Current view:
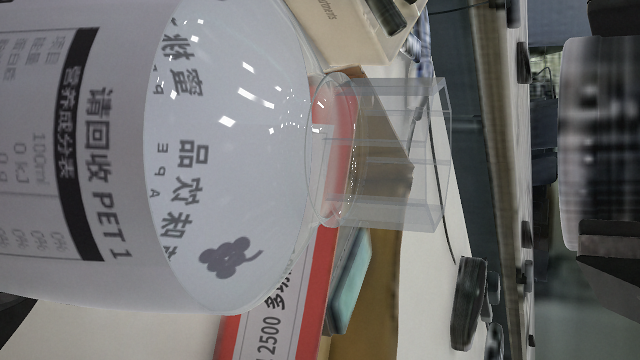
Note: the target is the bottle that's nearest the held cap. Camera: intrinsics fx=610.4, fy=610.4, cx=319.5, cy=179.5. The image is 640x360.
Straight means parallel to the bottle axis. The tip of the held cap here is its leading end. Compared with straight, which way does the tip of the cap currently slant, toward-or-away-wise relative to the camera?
Away from the camera

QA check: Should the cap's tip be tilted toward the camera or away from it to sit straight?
The tip should be tilted 5.4° toward the camera.

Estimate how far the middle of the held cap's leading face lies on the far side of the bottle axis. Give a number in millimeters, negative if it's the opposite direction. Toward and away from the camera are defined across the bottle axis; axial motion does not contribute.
-3.3

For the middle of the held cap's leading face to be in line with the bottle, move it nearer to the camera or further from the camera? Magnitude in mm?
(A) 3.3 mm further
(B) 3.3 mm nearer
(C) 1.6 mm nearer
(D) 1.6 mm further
A

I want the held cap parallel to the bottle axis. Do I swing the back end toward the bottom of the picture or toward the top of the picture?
Down

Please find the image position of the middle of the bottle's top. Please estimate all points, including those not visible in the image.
(440, 155)

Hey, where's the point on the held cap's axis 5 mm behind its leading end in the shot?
(604, 144)

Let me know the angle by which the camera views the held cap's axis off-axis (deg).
85.2°

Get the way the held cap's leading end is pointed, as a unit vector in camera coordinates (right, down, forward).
[-0.89, 0.00, 0.45]

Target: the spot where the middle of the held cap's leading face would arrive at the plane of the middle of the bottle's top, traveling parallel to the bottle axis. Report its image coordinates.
(437, 142)
